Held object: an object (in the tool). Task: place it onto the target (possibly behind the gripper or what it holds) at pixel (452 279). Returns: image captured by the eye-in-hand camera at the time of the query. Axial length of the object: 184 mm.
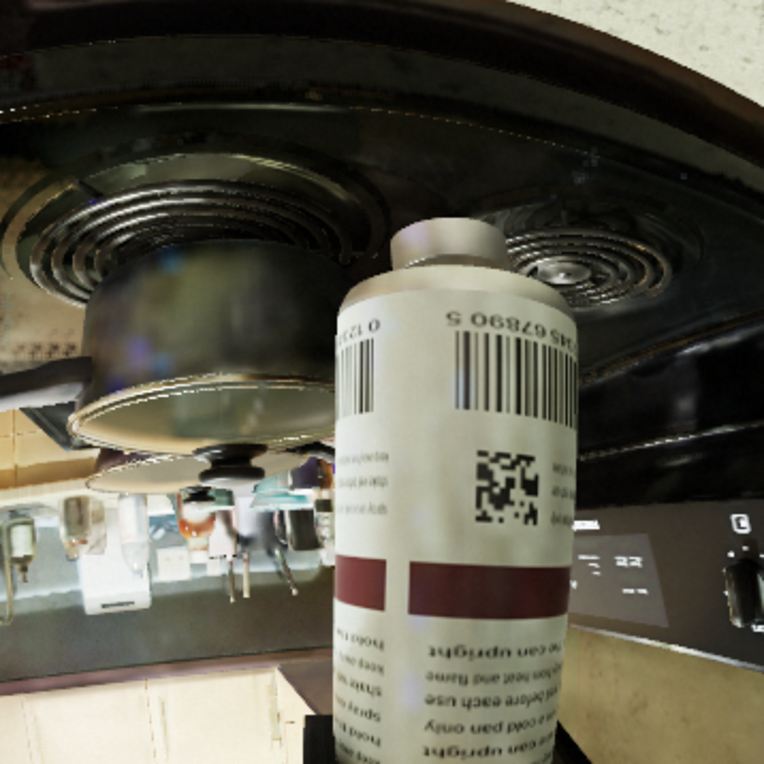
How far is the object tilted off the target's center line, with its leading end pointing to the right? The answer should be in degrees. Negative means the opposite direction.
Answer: 5
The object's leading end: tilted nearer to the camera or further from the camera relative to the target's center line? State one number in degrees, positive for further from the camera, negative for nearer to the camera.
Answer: -3
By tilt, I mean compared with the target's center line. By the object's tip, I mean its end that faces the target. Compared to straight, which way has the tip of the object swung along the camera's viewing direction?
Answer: Toward the camera
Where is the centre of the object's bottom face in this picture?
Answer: (456, 303)
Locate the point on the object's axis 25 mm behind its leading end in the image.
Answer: (456, 407)
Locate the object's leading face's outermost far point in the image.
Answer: (459, 332)
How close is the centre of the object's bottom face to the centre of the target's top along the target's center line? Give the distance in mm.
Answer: 5.4 mm
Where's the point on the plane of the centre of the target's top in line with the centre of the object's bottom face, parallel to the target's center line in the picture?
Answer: (454, 282)
